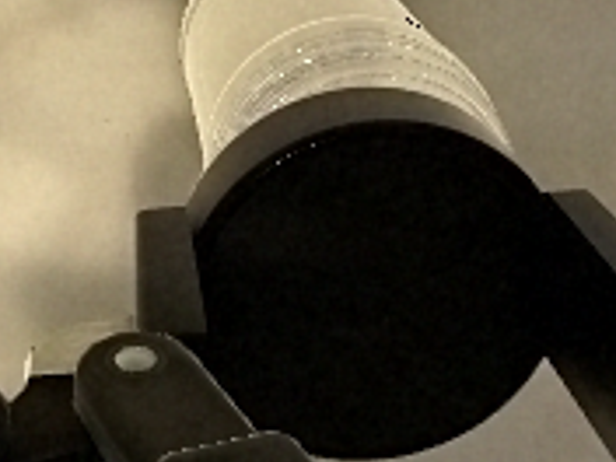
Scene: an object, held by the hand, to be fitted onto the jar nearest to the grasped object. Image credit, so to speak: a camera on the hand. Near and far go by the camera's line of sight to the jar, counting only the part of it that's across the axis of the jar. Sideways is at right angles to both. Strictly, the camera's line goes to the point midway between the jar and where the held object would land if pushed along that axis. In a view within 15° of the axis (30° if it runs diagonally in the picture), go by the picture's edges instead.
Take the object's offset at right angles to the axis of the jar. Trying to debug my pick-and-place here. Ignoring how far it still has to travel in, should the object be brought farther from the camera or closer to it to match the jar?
Farther

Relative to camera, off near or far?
Near

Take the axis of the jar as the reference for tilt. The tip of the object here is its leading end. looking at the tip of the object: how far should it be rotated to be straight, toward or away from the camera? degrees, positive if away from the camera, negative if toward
+3°

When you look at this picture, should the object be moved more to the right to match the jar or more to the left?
right

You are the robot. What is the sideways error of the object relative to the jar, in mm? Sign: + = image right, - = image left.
-5 mm
